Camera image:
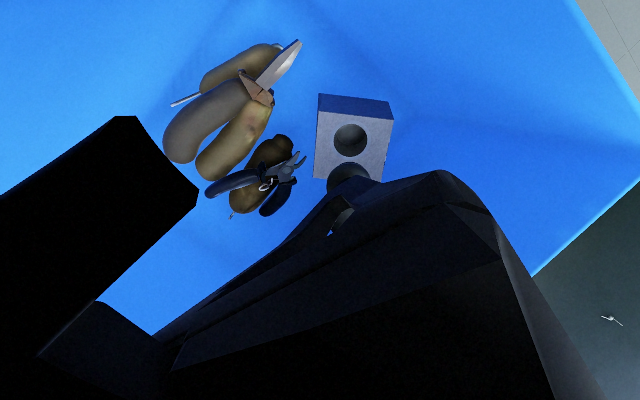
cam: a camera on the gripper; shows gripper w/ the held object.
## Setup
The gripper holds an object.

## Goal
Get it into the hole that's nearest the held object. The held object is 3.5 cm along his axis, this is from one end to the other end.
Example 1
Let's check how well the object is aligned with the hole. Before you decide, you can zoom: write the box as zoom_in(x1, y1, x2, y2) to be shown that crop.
zoom_in(290, 70, 470, 250)
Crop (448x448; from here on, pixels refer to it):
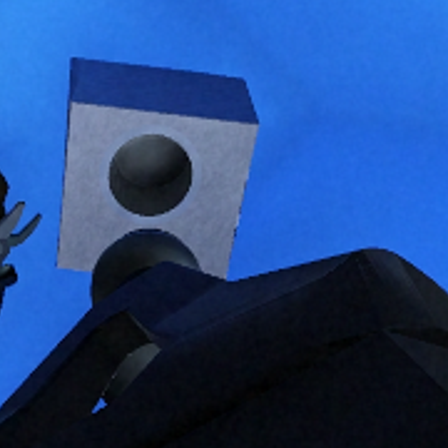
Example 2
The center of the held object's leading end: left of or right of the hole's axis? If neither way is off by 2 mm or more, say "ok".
ok
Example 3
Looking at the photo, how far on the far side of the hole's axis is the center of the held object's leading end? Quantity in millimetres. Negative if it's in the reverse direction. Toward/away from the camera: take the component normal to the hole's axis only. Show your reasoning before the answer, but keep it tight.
Leading end at (149, 265), hole at (149, 176)
Gap along the axis ≈ 64.3 mm
Pushed straight in, it lands at (156, 149)
Its miss has a component of 27.3 px closer to the camera
Scale that way ≈ 3.92 px/mm
Offset = 27.3 / 3.92 = 7.0 mm
Answer: -7.0
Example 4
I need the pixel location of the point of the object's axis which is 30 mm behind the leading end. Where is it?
(141, 356)
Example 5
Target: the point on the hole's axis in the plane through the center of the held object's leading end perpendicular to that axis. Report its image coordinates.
(141, 299)
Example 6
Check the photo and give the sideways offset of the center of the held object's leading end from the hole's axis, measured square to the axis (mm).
7.1 mm
